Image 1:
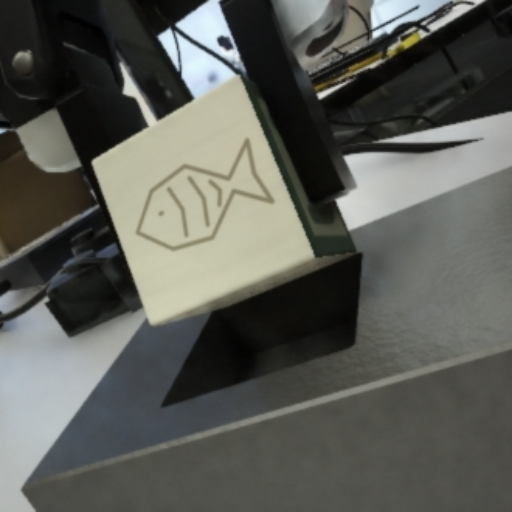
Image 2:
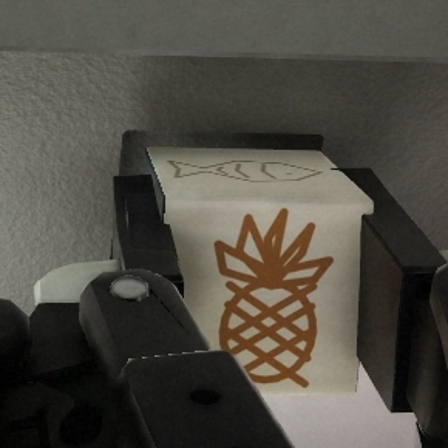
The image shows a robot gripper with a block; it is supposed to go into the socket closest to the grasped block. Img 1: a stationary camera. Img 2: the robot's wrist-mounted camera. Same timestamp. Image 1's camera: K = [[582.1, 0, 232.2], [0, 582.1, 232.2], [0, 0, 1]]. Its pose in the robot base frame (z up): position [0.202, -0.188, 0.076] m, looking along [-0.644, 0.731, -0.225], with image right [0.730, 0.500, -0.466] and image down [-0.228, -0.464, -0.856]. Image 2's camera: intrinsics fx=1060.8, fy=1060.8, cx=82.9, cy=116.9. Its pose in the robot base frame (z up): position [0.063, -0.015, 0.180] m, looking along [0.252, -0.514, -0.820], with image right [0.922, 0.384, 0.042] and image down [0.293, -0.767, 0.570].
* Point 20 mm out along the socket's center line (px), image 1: (217, 227)
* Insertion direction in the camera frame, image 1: [0.47, 0.86, 0.22]
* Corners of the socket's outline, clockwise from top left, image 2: (122, 130), (324, 134), (290, 283), (107, 280)
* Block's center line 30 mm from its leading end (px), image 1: (203, 135)
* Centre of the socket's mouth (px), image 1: (269, 323)
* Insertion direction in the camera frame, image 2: [-0.04, -0.57, 0.82]
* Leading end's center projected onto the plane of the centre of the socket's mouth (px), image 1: (279, 318)
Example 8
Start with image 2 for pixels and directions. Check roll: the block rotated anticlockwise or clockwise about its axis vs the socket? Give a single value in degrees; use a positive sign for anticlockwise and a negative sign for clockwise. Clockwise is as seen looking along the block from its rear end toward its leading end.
0
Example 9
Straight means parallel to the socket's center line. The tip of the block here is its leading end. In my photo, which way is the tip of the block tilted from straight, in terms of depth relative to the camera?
Away from the camera
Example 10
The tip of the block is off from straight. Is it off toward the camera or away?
away
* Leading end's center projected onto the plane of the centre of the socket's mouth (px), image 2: (222, 208)
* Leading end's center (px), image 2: (227, 233)
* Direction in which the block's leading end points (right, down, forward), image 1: [0.36, 0.92, -0.16]
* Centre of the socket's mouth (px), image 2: (211, 211)
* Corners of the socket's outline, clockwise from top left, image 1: (213, 307), (362, 251), (355, 346), (158, 409)
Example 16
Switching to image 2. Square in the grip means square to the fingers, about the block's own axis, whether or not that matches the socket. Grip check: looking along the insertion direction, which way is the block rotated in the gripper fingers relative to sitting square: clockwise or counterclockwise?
Clockwise
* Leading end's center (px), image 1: (262, 287)
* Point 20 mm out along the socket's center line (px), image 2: (228, 290)
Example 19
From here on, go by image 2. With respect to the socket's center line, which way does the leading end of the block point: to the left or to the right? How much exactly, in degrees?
Left, 5°
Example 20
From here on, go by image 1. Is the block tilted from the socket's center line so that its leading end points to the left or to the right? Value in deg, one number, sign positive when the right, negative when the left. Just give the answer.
-7
